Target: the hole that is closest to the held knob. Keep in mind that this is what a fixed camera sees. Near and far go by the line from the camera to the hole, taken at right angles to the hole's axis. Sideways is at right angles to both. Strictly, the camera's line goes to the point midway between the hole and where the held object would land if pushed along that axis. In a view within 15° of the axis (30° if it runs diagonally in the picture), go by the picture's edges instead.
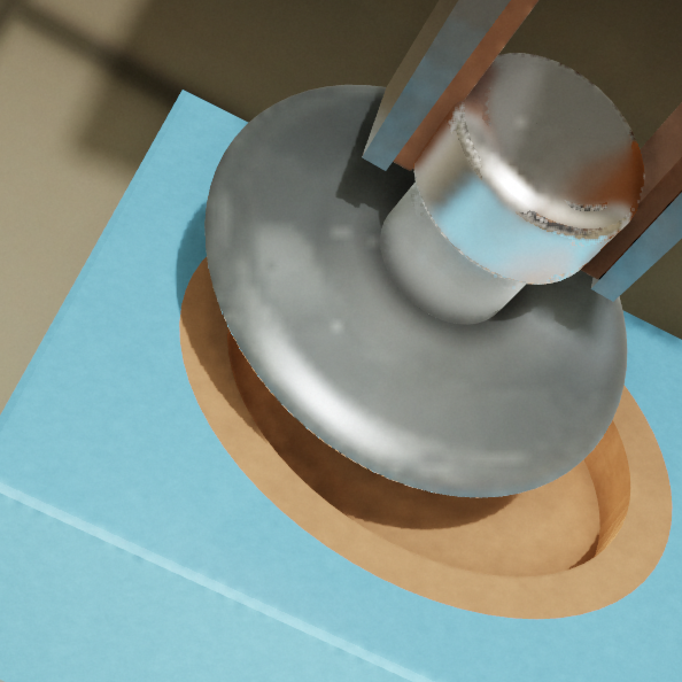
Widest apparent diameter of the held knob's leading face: 474 px
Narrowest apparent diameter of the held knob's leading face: 344 px
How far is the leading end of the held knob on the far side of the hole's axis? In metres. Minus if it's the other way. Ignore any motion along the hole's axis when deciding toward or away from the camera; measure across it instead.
-0.0068
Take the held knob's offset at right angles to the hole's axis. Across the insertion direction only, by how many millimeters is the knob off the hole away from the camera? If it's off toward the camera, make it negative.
-6.8 mm
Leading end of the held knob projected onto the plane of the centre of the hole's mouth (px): (362, 385)
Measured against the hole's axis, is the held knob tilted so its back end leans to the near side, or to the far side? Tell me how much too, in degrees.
Near side, 14°
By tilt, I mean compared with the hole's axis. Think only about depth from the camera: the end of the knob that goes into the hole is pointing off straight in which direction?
Away from the camera
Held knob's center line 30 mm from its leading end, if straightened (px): (517, 127)
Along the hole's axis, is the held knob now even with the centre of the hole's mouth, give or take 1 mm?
No
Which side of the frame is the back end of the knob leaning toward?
Right
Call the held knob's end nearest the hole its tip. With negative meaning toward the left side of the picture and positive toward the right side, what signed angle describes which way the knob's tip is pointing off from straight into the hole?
-8°
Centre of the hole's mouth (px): (435, 401)
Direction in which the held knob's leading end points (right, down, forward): [-0.44, 0.43, 0.79]
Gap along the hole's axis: 0.0216 m
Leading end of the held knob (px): (423, 285)
